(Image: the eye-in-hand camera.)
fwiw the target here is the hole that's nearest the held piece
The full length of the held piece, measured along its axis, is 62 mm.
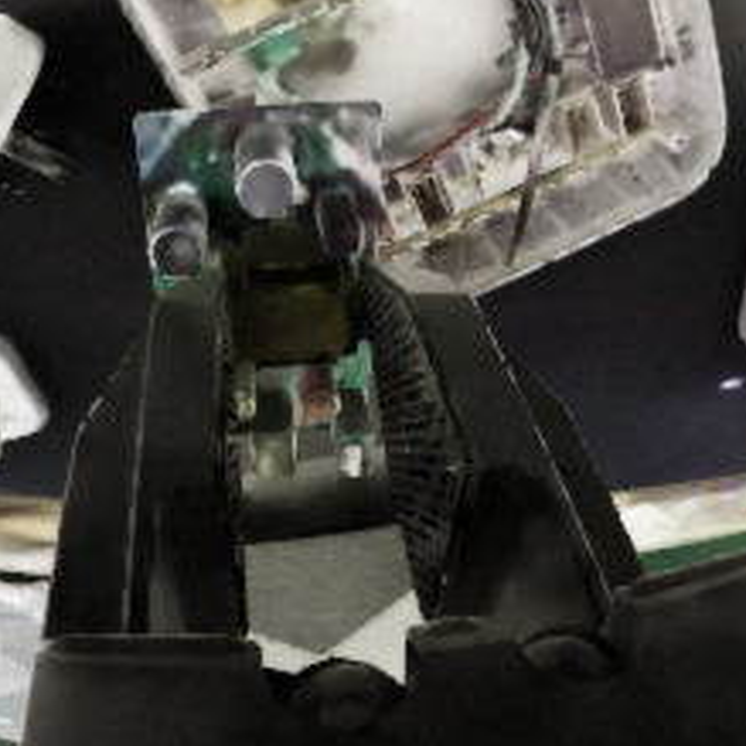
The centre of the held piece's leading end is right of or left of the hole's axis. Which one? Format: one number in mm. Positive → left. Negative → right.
3.1
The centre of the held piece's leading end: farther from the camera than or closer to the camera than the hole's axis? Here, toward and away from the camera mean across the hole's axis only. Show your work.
Leading end at [273, 455], hole at [302, 499]
Gap along the axis ≈ 9.4 mm
Pushed straight in, it lands at [282, 486]
Its miss has a component of 18.1 px farther from the camera
Scale that way ≈ 4.16 px/mm
Offset = 18.1 / 4.16 = 4.4 mm
=> farther
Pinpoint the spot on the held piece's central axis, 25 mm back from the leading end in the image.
[269, 345]
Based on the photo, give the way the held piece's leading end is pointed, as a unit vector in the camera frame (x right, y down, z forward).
[0.04, 0.86, 0.51]
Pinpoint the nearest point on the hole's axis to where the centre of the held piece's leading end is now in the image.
[294, 469]
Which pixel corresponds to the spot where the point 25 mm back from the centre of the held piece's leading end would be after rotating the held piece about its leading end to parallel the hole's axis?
[245, 353]
